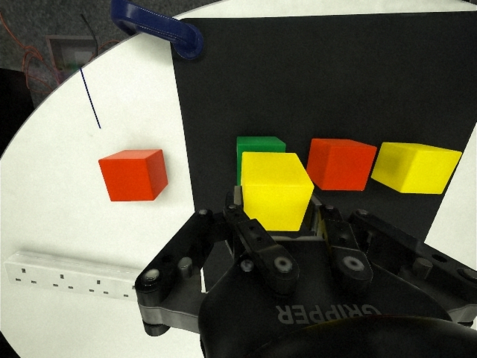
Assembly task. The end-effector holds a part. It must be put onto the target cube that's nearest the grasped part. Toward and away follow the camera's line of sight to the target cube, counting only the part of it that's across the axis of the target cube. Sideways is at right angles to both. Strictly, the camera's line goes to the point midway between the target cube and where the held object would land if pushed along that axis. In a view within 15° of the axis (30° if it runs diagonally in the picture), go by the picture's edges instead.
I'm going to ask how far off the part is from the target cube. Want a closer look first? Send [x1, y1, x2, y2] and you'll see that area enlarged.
[210, 130, 310, 230]
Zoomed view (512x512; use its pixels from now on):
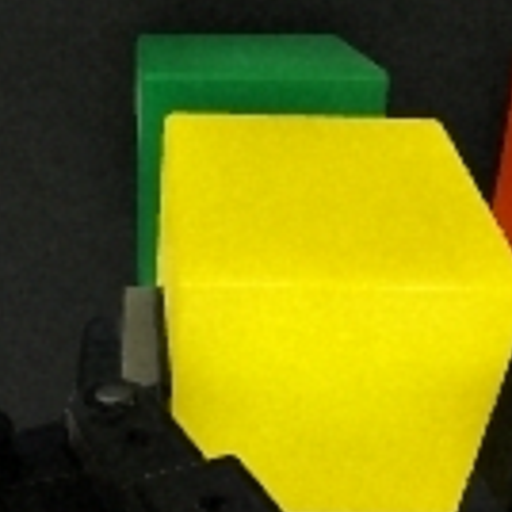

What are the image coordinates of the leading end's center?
(286,227)

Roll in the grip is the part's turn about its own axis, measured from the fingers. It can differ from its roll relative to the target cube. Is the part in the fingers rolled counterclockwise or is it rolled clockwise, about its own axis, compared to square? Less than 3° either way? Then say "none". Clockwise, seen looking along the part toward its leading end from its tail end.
none

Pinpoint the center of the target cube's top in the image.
(259,192)

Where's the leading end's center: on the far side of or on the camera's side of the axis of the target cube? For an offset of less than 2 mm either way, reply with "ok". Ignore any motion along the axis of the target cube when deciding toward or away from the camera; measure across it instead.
far side

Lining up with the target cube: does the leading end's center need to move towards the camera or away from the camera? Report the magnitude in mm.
4.0 mm towards

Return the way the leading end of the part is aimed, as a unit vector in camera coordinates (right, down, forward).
[-0.01, -0.59, 0.81]

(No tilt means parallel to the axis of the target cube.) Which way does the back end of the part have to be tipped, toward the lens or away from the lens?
Toward the lens

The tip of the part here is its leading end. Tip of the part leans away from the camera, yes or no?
No

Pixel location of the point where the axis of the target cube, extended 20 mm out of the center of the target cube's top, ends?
(274,225)

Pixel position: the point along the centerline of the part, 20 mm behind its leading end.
(302,291)

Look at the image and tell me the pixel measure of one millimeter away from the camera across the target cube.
4.6

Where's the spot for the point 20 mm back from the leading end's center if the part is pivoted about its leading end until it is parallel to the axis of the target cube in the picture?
(305,267)

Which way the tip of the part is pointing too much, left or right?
It points too much to the right.

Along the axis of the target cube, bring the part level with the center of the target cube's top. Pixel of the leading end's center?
(276,204)

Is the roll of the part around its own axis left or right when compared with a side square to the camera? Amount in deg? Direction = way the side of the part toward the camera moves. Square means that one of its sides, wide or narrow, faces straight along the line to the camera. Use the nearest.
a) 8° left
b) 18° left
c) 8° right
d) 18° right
d
